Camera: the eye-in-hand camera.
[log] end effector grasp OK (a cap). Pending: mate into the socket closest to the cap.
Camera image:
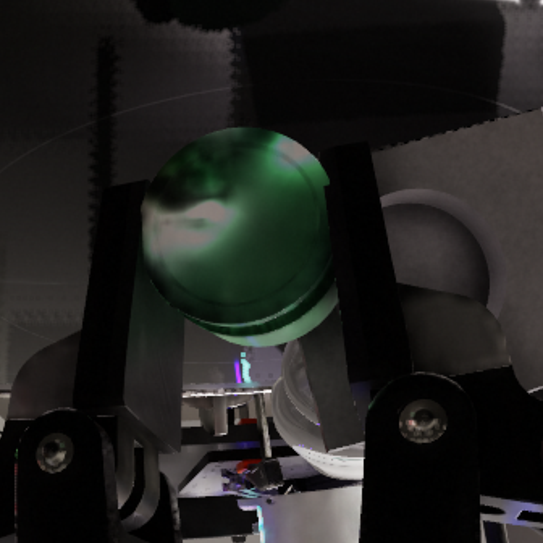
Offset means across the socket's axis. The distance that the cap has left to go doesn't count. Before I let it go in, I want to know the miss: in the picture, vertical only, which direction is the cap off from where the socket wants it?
Up
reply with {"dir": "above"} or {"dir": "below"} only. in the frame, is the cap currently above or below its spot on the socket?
{"dir": "above"}
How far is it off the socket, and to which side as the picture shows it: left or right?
27.6 mm to the left
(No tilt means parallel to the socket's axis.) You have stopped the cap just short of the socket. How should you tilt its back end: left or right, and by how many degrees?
Right, 7°
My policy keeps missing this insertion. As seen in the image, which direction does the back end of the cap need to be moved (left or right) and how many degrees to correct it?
Right, 7 degrees
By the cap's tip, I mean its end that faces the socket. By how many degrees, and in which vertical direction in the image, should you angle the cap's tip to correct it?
7° up
